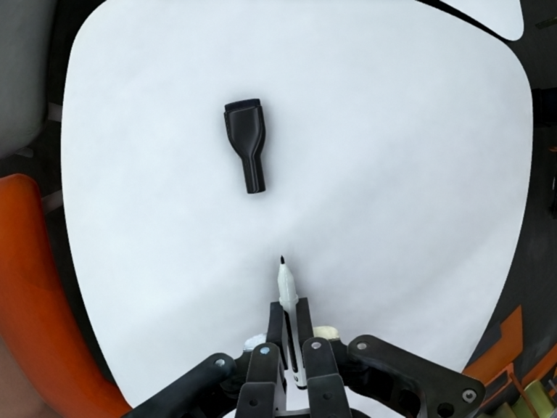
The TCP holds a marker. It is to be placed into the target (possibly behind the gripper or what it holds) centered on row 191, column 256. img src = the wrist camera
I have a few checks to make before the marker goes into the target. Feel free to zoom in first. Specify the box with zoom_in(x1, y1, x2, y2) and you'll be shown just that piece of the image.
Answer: zoom_in(170, 180, 330, 340)
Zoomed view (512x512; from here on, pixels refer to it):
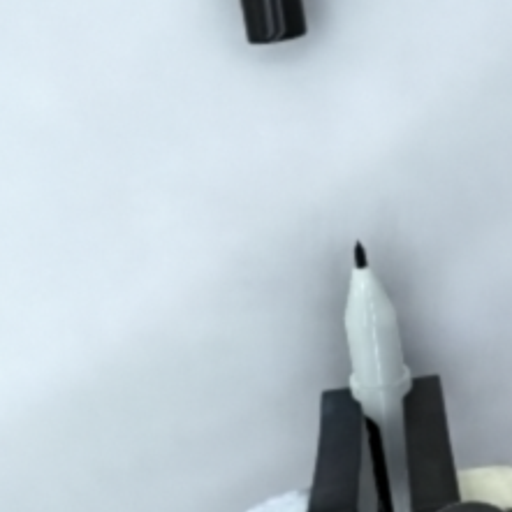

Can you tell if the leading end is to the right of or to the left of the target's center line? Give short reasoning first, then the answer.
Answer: Leading end at [357, 238], target at [277, 38]
Gap along the axis ≈ 33.8 mm
Pushed straight in, it lands at [324, 37]
Its miss has a component of 46.3 px to the right
Scale that way ≈ 6.32 px/mm
Offset = 46.3 / 6.32 = 7.3 mm
=> Right

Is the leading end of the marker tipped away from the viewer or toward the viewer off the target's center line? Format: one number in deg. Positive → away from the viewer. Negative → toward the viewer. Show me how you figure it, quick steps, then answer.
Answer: Leading end at [357, 238]
50 mm back along its center line: [397, 484]
If it were straight, that would be at [395, 471]
The difference has a component of 13.3 px toward the viewer
At about 3.3 px/mm, that's 13.3 / 3.3 = 4.0 mm
Its rear end leans asin(4.0 / 50) = 5° that way, so its leading end points away from the viewer
=> 5

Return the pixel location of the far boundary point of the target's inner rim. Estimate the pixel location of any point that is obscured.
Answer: [278, 34]

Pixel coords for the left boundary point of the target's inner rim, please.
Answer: [251, 42]

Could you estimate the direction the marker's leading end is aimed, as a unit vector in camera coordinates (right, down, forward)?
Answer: [-0.16, -0.98, -0.14]

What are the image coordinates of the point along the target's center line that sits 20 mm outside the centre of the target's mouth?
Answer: [298, 154]
